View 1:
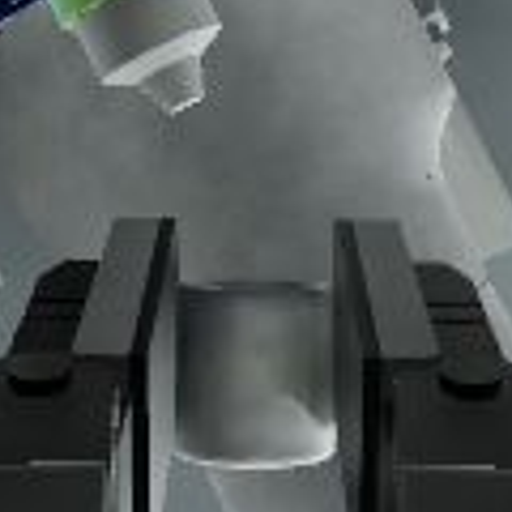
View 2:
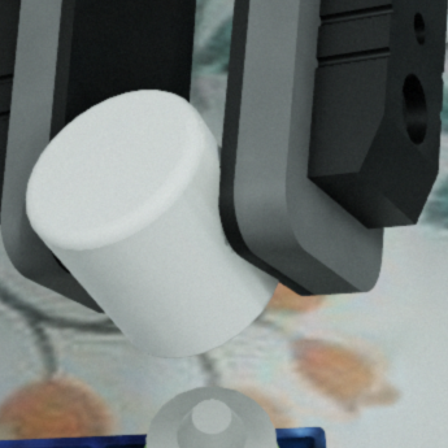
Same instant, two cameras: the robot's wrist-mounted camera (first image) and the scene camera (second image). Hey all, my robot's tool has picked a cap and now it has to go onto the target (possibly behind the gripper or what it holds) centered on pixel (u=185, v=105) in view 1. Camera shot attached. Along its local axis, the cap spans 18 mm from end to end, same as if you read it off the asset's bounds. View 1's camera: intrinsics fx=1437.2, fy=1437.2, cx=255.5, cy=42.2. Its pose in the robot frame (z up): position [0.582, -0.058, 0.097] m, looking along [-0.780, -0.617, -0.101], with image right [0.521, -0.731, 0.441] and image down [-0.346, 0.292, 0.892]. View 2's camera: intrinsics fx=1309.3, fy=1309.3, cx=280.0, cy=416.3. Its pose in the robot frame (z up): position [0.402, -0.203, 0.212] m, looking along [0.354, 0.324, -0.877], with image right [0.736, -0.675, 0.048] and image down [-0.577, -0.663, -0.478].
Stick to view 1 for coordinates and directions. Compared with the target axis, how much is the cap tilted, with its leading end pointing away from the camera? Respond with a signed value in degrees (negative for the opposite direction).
-1
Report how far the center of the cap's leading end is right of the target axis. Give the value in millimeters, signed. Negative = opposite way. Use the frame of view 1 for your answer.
-1.8
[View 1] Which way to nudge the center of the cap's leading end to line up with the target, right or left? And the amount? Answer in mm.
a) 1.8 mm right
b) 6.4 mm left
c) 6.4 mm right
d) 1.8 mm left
a
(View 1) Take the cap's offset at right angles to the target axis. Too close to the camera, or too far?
Too close.
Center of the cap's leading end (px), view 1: (254, 284)
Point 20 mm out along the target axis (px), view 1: (263, 264)
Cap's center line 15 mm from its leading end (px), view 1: (253, 423)
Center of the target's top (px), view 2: (211, 416)
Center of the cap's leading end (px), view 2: (200, 284)
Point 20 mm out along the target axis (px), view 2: (212, 318)
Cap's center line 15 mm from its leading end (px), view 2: (126, 185)
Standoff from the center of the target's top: 21.4 mm
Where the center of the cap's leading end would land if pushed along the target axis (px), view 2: (201, 392)
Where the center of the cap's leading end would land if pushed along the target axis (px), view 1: (170, 110)
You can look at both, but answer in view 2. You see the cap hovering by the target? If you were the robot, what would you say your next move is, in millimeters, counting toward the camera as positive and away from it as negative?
+3.1 mm
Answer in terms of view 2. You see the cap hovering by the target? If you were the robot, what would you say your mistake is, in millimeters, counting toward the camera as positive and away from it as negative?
-3.1 mm
